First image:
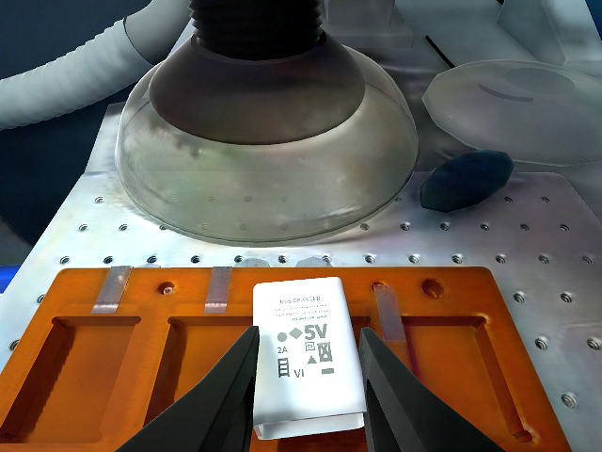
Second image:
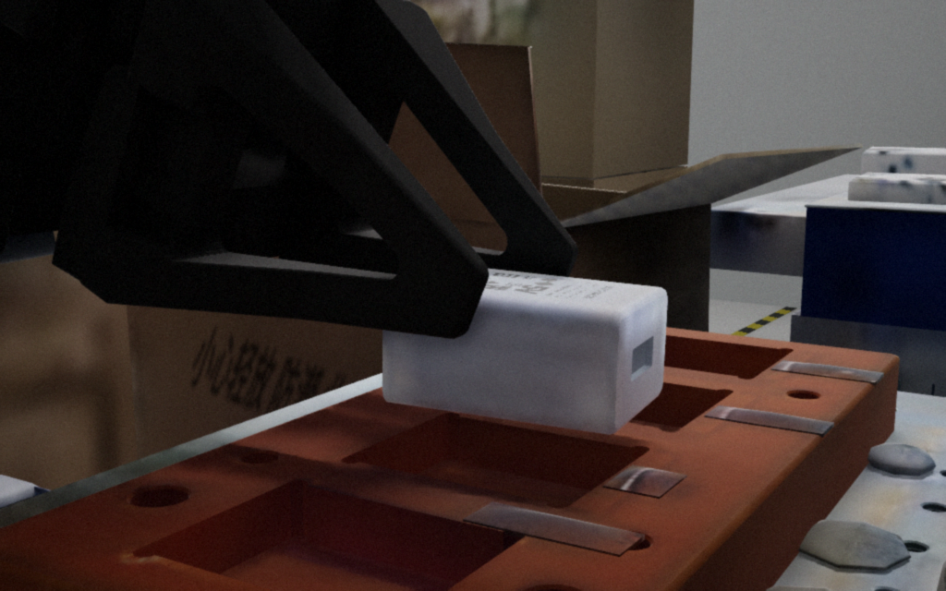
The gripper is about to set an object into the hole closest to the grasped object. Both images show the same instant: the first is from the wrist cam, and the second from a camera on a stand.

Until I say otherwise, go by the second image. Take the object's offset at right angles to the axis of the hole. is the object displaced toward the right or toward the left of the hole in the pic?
toward the right
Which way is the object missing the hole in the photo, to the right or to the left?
It's missing it to the right.
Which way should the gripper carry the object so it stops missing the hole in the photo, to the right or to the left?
It should carry it to the left.
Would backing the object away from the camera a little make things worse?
Yes
